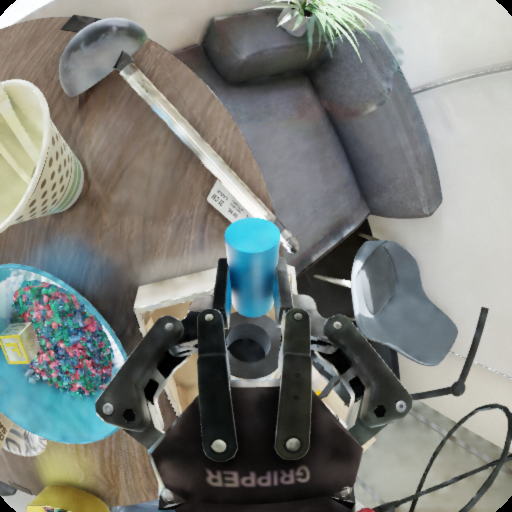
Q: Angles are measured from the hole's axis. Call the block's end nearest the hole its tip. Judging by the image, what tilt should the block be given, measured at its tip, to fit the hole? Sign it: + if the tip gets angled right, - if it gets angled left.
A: -6°
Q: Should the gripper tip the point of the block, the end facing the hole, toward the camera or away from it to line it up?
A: Toward the camera
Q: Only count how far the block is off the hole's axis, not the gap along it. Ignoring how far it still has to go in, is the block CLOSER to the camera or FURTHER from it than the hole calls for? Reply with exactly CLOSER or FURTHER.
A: FURTHER
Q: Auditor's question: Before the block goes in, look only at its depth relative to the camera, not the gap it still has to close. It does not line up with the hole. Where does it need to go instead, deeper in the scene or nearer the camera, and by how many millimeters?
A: Nearer the camera, 17.9 mm
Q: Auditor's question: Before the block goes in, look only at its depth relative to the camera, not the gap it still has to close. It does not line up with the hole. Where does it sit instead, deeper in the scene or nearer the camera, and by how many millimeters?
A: Deeper in the scene, 17.9 mm
